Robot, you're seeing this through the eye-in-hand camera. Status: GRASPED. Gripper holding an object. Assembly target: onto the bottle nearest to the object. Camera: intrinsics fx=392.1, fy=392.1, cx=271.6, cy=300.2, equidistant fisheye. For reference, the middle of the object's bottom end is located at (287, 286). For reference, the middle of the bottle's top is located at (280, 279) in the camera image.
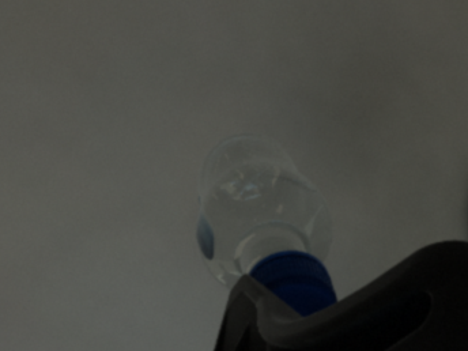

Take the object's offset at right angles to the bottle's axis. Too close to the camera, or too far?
Too far.
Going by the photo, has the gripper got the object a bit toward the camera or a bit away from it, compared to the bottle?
A bit away from the camera, 3.1 mm.
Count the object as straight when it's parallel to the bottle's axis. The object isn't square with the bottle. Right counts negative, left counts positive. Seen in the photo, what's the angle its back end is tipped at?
4.2°
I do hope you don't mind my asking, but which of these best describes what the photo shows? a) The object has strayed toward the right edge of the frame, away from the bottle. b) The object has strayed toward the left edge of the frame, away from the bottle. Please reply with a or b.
a
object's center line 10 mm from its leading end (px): (291, 303)
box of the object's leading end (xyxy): [244, 250, 329, 318]
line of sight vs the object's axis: 38.6 degrees
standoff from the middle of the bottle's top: 1.7 mm
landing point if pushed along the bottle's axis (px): (286, 283)
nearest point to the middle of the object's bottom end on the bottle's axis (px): (281, 281)
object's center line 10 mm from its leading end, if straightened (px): (292, 301)
